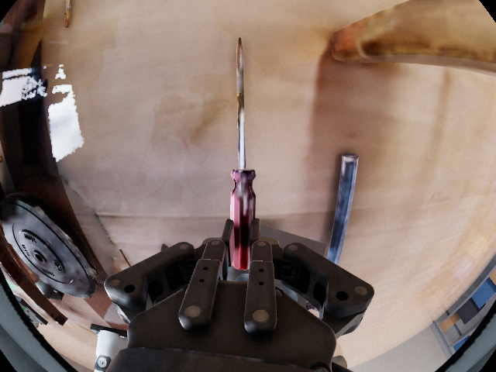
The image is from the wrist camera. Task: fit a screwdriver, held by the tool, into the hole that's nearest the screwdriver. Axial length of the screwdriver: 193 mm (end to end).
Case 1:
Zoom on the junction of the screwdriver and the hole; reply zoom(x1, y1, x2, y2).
zoom(160, 180, 320, 340)
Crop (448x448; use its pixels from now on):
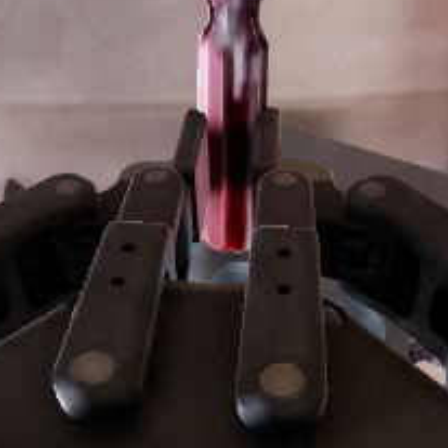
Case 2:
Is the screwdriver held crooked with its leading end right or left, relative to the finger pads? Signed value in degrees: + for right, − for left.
-1
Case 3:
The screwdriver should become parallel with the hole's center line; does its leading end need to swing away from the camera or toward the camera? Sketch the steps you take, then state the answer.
Leading end at (231, 240)
50 mm back along its center line: (231, 90)
If it were straight, that would be at (224, 119)
The difference has a component of 36.7 px away from the camera
At about 2.27 px/mm, that's 36.7 / 2.27 = 16.2 mm
Its tail end leans asin(16.2 / 50) = 19° that way, so its leading end points toward the camera
=> away
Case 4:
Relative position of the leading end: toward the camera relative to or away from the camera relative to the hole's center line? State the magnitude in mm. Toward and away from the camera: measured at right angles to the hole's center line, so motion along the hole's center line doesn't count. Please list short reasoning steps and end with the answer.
Leading end at (231, 240), hole at (244, 288)
Gap along the axis ≈ 14.4 mm
Pushed straight in, it lands at (233, 267)
Its miss has a component of 21.8 px away from the camera
Scale that way ≈ 2.44 px/mm
Offset = 21.8 / 2.44 = 8.9 mm
=> away, 8.9 mm
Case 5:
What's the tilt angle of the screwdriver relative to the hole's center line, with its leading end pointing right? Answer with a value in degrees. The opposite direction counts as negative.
-3
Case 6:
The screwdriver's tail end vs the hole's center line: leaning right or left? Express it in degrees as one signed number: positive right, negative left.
3
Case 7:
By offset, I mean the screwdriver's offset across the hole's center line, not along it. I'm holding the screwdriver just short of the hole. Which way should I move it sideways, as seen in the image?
Right.
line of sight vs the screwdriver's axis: 57°
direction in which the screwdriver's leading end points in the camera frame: [-0.01, 0.98, 0.18]
